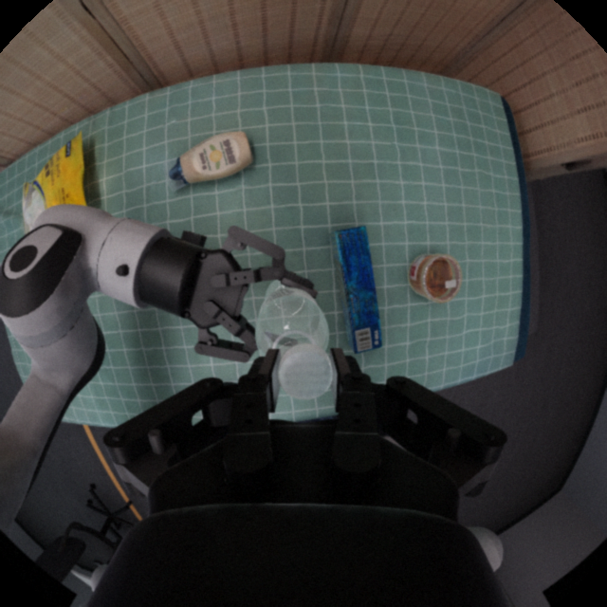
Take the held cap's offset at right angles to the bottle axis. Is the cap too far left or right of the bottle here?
right
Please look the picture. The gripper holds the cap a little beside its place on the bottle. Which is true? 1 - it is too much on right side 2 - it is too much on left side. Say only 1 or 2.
1
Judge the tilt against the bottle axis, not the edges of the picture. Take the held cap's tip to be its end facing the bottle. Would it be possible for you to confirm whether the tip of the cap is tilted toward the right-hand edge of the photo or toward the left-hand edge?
It is tilted toward the right-hand edge.
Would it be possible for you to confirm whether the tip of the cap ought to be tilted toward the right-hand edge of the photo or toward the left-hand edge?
It ought to be tilted toward the left-hand edge.
